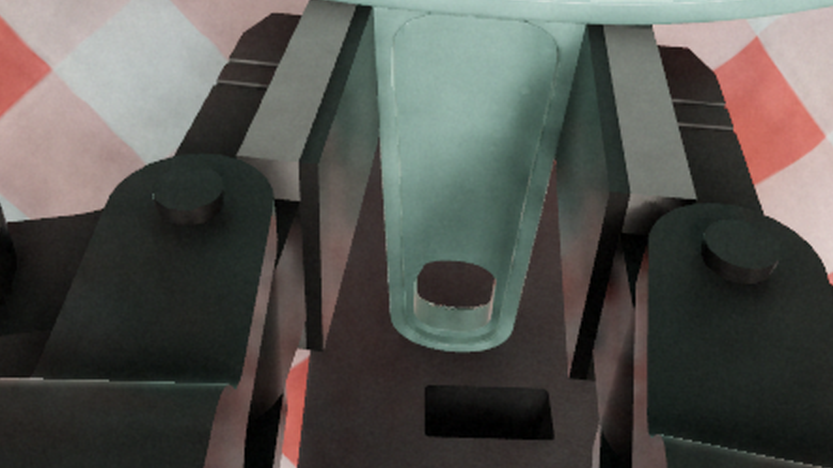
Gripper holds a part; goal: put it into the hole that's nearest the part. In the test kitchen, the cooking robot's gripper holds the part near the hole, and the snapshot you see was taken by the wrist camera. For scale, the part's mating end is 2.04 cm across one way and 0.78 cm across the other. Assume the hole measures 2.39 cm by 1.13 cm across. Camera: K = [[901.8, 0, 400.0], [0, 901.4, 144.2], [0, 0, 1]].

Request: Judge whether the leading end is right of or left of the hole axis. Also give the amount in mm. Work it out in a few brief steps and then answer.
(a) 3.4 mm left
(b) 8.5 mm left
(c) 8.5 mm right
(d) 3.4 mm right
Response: Leading end at [450, 332], hole at [487, 411]
Gap along the axis ≈ 22.4 mm
Pushed straight in, it lands at [442, 408]
Its miss has a component of 45.6 px left
Scale that way ≈ 5.36 px/mm
Offset = 45.6 / 5.36 = 8.5 mm
Answer: b

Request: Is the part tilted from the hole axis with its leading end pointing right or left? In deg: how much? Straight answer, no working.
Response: 0 degrees

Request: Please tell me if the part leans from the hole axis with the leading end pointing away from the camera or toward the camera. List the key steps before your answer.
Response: Leading end at [450, 332]
50 mm back along its center line: [466, 149]
If it were straight, that would be at [475, 99]
The difference has a component of 45.1 px toward the camera
At about 4.62 px/mm, that's 45.1 / 4.62 = 9.8 mm
Its back end leans asin(9.8 / 50) = 11° that way, so its leading end points away from the camera
Answer: Away

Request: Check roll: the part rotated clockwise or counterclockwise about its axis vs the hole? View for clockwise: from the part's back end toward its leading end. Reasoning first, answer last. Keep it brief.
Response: Across its leading end, its midline runs from [419, 329] to [481, 335]
Matched to the hole, that would run from [419, 331] to [481, 332]
So it's rolled about 6° clockwise
Answer: Clockwise

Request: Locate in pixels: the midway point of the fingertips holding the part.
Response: [471, 90]

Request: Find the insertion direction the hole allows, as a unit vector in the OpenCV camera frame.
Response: [-0.03, 0.77, 0.64]

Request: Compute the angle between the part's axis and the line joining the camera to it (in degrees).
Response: 28

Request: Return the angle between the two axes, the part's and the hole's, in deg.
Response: 11
